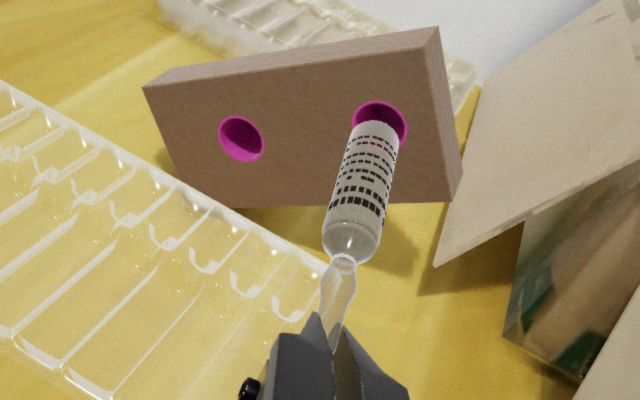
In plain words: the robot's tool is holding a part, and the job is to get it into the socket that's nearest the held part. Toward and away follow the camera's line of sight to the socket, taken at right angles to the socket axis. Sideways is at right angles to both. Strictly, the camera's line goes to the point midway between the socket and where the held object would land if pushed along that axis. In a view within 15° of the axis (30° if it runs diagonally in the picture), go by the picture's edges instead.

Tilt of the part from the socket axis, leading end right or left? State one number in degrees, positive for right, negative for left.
-12
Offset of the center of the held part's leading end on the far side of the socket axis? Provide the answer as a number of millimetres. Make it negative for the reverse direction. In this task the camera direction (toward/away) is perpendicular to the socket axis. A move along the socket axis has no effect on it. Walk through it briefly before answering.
Leading end at (374, 138), socket at (379, 127)
Gap along the axis ≈ 4.7 mm
Pushed straight in, it lands at (378, 133)
Its miss has a component of 4.9 px farther from the camera
Scale that way ≈ 2.37 px/mm
Offset = 4.9 / 2.37 = 2.1 mm
Answer: +2.1
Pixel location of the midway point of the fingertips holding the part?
(321, 321)
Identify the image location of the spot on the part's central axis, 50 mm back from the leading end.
(350, 236)
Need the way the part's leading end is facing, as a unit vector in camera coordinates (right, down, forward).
[0.21, -0.66, 0.72]
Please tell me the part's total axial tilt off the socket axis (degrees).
12°
